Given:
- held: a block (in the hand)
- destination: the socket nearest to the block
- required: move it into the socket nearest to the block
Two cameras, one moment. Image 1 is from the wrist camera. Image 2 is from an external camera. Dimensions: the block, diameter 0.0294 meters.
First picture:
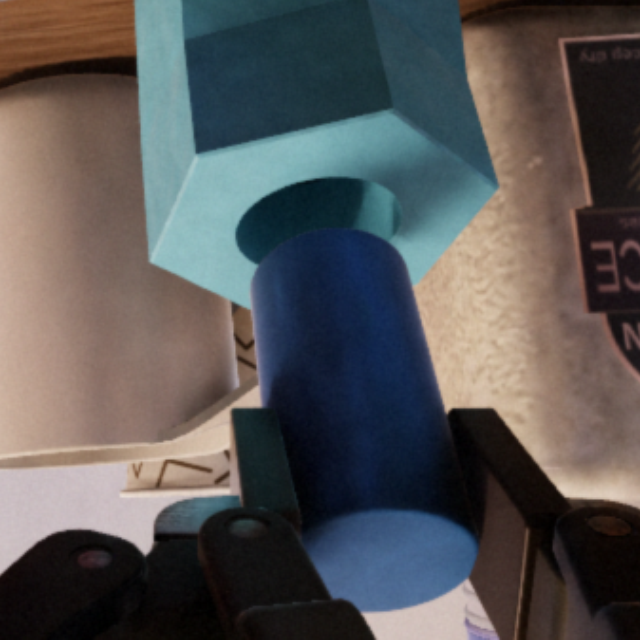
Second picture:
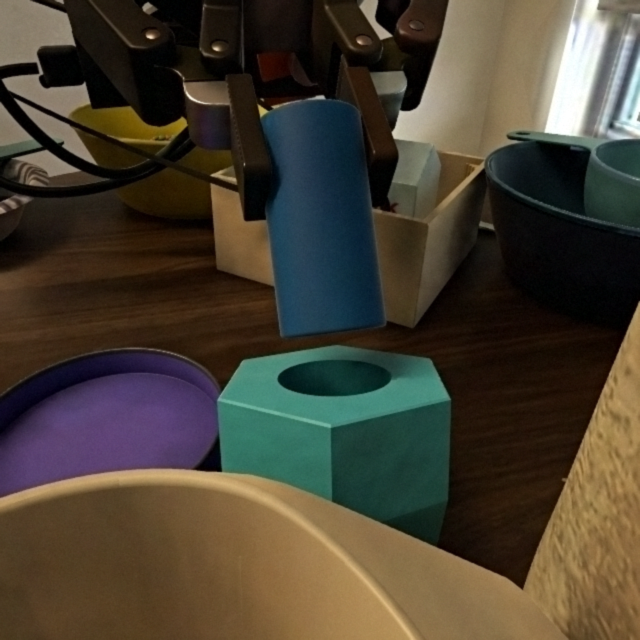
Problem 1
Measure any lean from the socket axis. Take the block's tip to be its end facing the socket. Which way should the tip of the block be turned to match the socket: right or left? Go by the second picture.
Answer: Left
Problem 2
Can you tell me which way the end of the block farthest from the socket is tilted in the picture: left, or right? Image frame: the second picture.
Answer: Left
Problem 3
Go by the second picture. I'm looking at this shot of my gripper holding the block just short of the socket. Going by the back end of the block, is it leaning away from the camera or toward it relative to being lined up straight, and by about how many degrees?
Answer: Away from the camera, 13°
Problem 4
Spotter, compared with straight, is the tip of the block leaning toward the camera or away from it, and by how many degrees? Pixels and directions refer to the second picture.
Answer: Toward the camera, 13°
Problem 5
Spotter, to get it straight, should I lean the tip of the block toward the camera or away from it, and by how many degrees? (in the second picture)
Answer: Away from the camera, 13°
